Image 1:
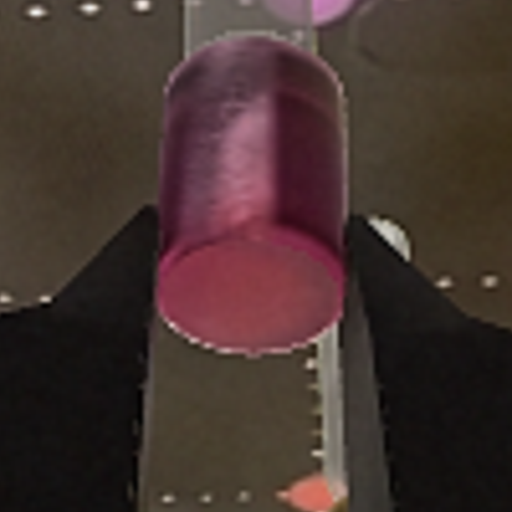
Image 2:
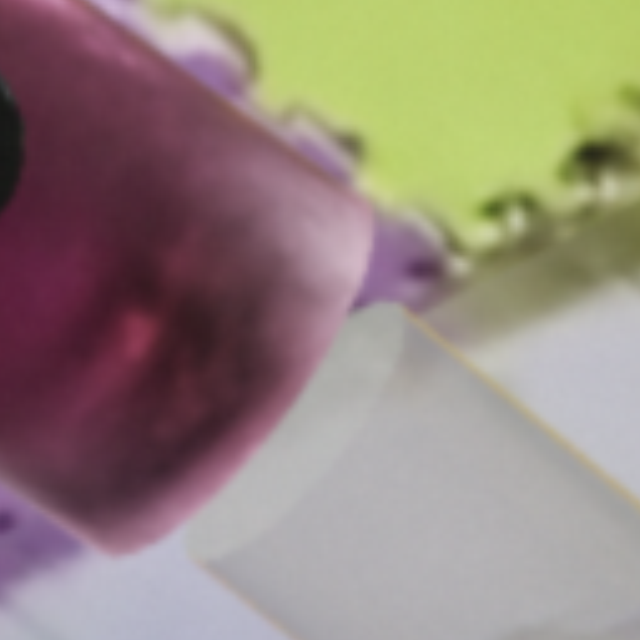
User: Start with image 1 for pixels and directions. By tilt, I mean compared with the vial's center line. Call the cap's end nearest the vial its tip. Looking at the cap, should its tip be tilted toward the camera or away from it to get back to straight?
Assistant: toward

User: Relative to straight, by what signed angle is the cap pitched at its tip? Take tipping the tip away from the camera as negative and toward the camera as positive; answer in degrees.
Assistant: -3°

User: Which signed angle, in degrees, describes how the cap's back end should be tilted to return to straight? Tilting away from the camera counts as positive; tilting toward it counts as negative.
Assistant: +3°

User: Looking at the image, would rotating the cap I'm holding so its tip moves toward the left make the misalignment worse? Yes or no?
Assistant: No
